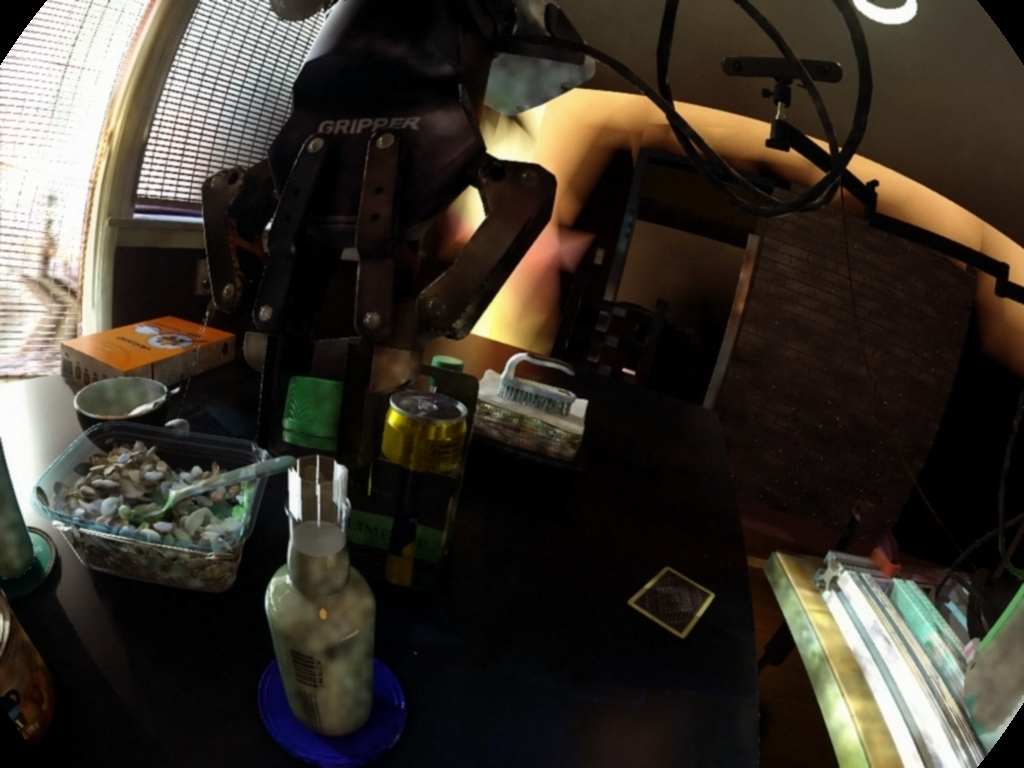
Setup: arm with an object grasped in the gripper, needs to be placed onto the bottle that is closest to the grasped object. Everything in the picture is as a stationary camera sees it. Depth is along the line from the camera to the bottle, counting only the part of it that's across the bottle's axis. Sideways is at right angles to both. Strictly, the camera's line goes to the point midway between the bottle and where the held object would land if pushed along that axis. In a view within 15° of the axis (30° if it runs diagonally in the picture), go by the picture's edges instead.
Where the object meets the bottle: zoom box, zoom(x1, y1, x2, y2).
zoom(230, 340, 400, 510)
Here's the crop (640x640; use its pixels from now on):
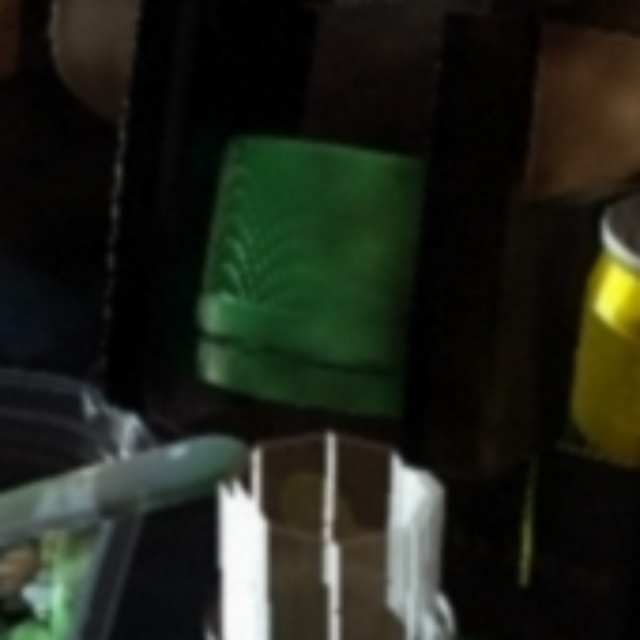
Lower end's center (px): (332, 393)
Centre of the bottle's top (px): (333, 486)
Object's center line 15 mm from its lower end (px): (353, 224)
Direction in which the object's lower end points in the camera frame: [-0.13, 0.99, -0.10]
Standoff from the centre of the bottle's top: 9.1 mm
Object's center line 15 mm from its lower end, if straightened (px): (342, 235)
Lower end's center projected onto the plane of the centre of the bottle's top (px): (328, 483)
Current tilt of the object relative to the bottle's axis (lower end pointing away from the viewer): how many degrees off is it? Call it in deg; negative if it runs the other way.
-21
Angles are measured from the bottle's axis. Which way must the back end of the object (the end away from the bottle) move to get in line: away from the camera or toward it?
Toward it
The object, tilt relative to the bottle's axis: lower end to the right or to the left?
Left
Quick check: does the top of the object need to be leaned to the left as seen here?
Yes.
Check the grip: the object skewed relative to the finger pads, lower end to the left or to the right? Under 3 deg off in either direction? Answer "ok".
ok
